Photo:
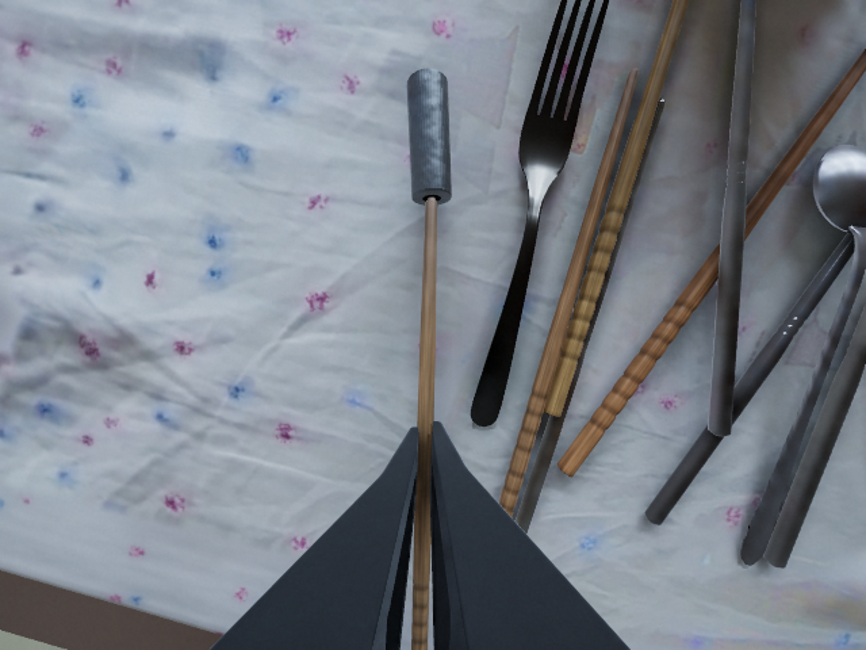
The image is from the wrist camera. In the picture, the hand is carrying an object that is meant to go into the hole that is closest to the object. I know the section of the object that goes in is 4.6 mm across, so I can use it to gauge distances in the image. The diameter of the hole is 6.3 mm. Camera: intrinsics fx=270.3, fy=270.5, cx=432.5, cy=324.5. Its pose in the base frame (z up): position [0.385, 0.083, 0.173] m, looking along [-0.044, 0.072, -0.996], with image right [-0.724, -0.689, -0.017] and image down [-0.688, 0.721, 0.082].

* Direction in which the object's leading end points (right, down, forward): [0.03, -0.99, -0.16]
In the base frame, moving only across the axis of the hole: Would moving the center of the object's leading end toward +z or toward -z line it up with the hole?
-z
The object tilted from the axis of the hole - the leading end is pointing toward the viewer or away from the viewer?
Toward
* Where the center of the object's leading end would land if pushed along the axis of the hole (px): (431, 193)
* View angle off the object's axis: 74.2 degrees
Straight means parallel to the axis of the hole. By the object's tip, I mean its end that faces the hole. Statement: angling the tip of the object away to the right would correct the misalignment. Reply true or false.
false
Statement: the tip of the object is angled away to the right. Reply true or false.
true
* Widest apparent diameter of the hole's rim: 18 px
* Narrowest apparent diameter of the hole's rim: 7 px
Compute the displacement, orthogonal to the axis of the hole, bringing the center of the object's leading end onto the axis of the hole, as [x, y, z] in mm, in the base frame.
[0.0, 0.0, -4.0]
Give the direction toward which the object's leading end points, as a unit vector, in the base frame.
[0.67, -0.74, 0.08]
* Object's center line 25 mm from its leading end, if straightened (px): (434, 275)
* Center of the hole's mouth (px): (431, 198)
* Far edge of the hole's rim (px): (431, 202)
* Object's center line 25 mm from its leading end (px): (429, 275)
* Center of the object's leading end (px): (431, 198)
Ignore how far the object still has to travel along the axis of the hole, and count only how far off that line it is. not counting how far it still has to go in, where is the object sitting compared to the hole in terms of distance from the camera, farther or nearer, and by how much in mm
nearer, 4.0 mm
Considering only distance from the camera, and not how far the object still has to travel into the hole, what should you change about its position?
Move it farther from the camera
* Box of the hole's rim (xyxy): [422, 194, 441, 201]
